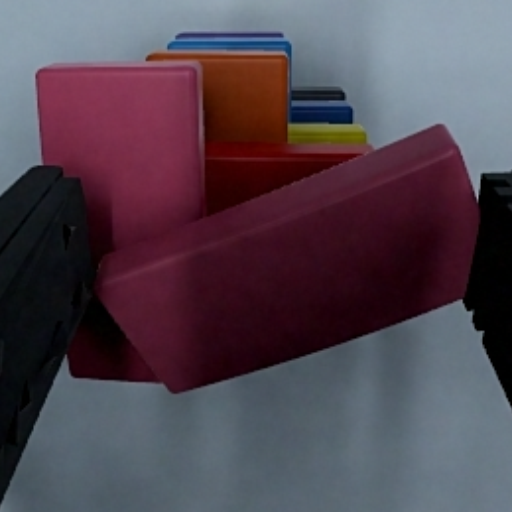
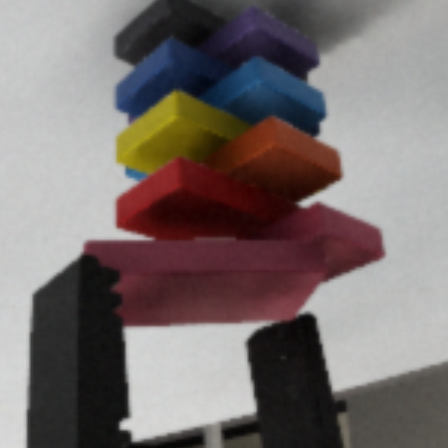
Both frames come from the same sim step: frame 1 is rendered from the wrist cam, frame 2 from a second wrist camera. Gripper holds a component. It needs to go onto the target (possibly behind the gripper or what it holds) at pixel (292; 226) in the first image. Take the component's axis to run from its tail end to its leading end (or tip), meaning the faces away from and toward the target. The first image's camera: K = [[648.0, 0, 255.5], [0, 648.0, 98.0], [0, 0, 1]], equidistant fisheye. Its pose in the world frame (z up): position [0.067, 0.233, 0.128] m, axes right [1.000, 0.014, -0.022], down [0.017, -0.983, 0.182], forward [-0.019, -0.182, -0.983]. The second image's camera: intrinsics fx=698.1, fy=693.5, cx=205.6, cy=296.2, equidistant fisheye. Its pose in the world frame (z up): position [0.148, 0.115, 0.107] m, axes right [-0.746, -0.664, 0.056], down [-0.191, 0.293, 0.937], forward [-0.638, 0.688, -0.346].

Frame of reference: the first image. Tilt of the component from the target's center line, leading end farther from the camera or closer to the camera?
Closer
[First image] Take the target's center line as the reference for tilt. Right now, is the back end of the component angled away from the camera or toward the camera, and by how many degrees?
Away from the camera, 11 degrees
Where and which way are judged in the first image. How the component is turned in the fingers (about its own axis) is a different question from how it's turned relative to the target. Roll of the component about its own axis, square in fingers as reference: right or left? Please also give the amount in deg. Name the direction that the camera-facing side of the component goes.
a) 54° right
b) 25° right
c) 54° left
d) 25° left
d
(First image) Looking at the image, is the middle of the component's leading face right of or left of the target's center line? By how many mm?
0 mm
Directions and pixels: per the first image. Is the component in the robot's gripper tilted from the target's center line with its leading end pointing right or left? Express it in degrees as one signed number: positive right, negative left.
+1
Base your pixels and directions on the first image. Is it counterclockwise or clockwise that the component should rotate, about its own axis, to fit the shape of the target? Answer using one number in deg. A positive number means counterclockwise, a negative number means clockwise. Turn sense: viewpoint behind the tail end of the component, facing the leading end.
-26
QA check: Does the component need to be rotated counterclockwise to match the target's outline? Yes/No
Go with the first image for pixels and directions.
No
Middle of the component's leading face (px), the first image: [296, 257]
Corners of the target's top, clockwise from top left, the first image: [203, 151], [385, 154], [374, 294], [205, 292]
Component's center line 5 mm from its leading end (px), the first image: [298, 283]
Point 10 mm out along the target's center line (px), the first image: [295, 258]
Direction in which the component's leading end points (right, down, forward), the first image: [0.02, -0.37, 0.93]
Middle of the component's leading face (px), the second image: [196, 268]
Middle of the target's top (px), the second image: [193, 225]
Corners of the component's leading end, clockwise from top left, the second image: [83, 238], [323, 238], [285, 293], [71, 298]
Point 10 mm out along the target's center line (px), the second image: [196, 274]
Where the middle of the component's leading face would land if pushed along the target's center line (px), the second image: [193, 224]
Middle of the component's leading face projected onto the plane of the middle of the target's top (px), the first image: [294, 228]
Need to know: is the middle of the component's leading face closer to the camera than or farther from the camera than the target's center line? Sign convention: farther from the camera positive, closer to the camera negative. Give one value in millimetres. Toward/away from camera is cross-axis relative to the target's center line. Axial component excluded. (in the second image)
0
